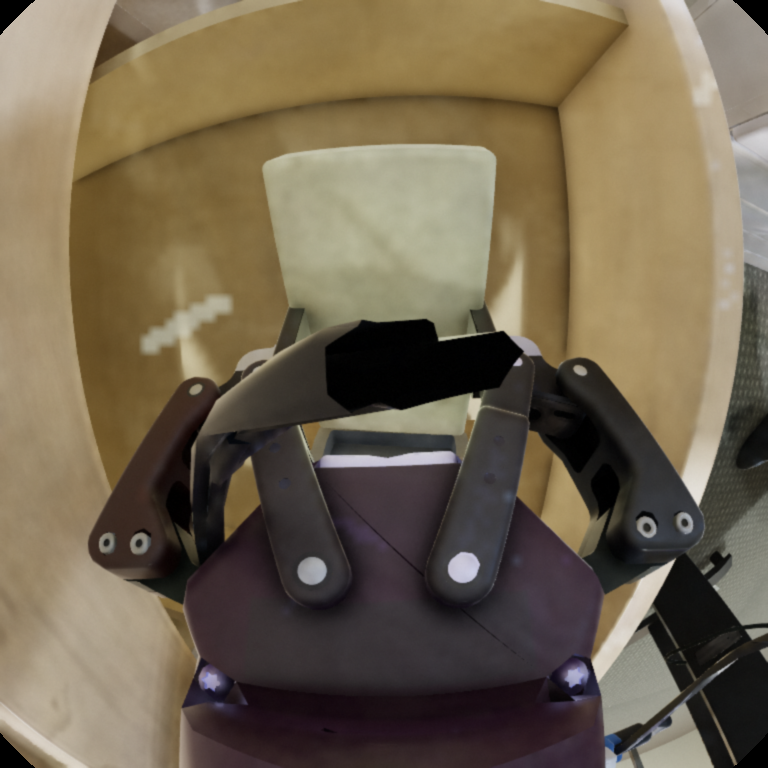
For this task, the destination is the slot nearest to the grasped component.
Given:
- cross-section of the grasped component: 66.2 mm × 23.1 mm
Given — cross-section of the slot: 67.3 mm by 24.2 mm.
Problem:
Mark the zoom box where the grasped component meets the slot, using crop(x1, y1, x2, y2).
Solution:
crop(230, 70, 670, 510)
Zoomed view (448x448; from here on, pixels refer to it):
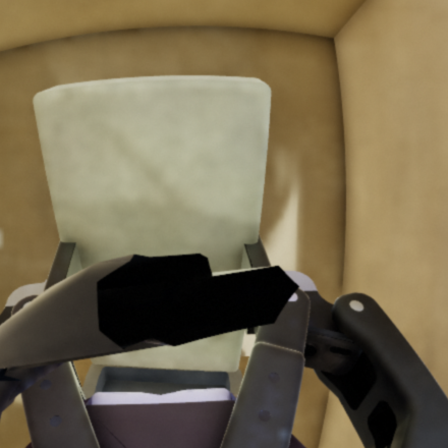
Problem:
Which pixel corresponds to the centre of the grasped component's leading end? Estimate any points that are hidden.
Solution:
(165, 351)
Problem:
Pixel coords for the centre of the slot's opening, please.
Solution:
(162, 387)
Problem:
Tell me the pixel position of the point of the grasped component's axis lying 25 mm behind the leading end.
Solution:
(163, 310)
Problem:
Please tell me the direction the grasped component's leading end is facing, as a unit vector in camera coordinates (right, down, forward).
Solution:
[0.05, 0.73, 0.68]
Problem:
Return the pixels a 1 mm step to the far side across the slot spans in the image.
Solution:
1.6
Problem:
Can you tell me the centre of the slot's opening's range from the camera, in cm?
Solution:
18.2 cm
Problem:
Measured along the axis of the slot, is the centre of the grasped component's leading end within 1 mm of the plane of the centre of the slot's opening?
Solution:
no
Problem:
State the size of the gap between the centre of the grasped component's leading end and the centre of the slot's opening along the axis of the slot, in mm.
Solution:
22
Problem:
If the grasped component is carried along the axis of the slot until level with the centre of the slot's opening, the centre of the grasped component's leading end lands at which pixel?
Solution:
(166, 382)
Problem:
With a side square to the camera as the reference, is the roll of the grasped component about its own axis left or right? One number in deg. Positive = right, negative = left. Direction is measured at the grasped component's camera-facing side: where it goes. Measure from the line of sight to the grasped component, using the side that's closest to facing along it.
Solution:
-8
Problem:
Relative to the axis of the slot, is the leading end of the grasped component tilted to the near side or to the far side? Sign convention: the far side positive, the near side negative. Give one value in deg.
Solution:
2
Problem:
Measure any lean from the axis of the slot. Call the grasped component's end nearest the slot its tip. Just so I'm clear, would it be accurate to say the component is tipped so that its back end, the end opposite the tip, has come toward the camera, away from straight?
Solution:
Yes
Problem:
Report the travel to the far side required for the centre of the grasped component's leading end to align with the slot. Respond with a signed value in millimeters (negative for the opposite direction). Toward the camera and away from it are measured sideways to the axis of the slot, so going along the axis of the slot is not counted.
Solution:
-3
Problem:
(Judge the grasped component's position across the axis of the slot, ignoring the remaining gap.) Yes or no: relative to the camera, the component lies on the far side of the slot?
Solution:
Yes
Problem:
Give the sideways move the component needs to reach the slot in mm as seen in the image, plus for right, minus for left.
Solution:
-2 mm
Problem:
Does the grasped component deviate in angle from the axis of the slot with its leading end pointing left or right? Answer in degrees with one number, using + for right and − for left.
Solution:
0
